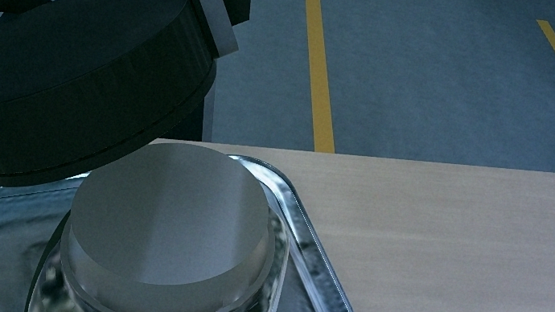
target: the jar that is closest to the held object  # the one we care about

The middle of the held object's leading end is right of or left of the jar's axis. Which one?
left

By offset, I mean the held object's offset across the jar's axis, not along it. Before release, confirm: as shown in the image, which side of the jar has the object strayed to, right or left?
Left

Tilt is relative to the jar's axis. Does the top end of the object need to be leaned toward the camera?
Yes

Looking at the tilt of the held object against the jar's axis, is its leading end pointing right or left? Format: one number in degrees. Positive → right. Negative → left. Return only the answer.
+21
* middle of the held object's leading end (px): (93,105)
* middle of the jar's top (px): (172,205)
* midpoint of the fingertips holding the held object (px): (85,88)
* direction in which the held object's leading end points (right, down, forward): [0.25, 0.81, 0.53]
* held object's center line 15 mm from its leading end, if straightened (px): (90,54)
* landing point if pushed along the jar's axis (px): (101,204)
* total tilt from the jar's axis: 24°
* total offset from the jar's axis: 19.5 mm
